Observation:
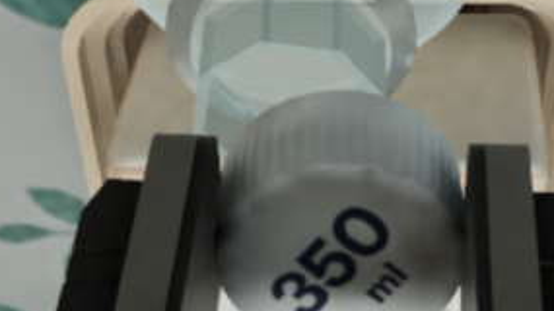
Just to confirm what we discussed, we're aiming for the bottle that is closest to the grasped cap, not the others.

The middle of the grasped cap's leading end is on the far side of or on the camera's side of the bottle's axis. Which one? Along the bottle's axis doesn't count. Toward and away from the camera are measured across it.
far side
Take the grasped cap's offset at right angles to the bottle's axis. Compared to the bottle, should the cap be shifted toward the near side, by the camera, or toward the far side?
Toward the near side, 6.7 mm.
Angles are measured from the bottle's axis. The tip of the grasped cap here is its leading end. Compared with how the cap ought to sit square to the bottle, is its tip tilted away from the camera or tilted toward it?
Away from the camera
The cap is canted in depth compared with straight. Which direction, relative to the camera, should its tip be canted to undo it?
Toward the camera
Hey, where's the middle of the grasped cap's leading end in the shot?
(341, 187)
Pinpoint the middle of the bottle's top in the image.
(288, 116)
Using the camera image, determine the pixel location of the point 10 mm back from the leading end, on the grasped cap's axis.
(341, 240)
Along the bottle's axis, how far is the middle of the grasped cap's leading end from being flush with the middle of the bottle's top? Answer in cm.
0.54 cm
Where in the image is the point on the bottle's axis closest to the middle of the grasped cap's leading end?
(287, 147)
